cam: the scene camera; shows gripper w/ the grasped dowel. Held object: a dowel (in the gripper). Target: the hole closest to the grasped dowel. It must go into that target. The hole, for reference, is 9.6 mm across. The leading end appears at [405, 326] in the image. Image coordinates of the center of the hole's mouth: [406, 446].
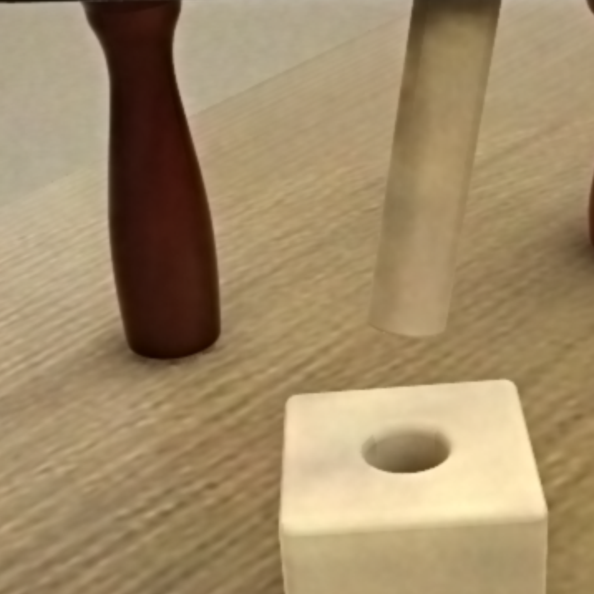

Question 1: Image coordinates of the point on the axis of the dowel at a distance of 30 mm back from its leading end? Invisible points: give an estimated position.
[449, 50]
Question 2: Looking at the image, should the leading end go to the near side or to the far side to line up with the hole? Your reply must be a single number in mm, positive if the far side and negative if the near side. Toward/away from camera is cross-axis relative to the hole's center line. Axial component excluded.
-4.1
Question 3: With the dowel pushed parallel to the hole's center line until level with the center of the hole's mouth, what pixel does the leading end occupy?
[408, 428]
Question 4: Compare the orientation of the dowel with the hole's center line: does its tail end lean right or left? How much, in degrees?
Right, 10°
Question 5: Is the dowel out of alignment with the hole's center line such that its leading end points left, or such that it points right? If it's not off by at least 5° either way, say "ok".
Left
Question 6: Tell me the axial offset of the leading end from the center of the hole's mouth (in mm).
13.5 mm
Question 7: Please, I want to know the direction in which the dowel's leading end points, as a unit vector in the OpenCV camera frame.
[-0.07, 0.89, 0.46]
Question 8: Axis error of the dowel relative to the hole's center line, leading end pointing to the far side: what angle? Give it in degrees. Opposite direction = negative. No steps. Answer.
-10
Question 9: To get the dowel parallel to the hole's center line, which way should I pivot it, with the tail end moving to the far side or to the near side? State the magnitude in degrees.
Near side, 10°
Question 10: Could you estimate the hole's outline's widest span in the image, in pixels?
89 px
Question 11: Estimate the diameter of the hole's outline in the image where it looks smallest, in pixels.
46 px
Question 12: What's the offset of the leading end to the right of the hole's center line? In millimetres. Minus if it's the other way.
0.4
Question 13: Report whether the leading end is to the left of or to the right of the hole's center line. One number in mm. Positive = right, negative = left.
0.4
